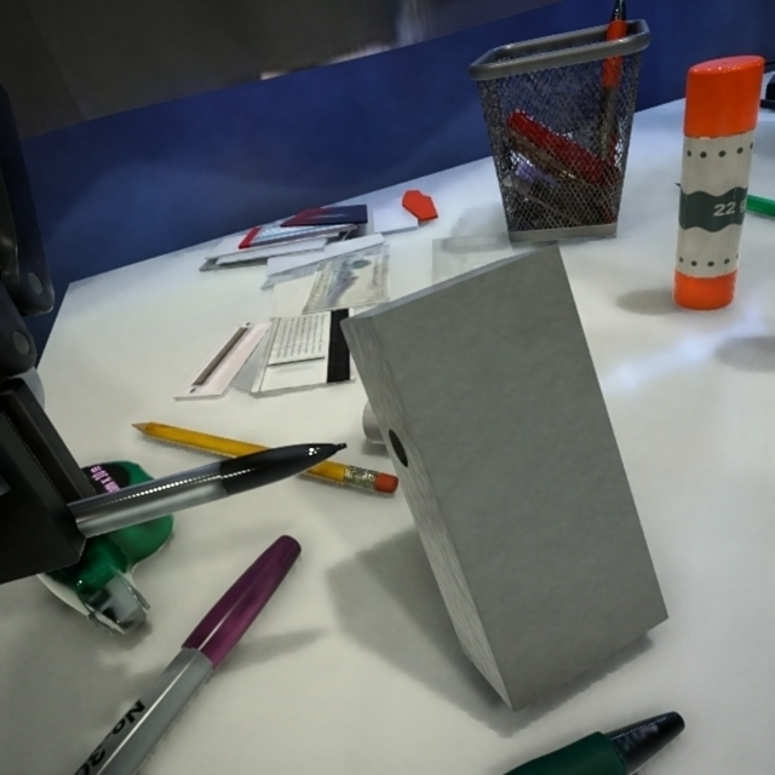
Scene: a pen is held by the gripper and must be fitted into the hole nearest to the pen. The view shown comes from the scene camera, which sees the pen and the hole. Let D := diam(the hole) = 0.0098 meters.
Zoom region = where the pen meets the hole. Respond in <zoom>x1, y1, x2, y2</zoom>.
<zoom>210, 330, 480, 600</zoom>
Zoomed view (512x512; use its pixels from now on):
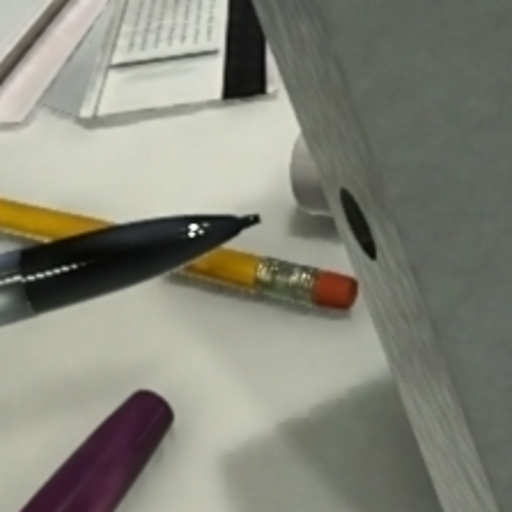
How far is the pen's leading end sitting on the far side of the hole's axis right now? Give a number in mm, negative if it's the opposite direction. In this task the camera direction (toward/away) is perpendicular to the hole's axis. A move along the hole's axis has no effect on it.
1.3
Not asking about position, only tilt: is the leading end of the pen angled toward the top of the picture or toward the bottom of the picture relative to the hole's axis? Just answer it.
Down
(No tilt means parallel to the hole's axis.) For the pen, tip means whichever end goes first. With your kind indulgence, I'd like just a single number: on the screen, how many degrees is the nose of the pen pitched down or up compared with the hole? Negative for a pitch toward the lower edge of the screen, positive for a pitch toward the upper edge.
-9°
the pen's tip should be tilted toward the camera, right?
no
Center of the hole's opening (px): (357, 224)
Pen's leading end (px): (260, 218)
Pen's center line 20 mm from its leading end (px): (100, 262)
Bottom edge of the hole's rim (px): (374, 260)
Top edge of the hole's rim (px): (341, 187)
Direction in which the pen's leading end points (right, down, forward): [0.96, -0.26, 0.04]
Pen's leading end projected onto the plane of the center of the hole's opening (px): (337, 183)
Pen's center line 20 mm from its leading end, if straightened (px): (105, 287)
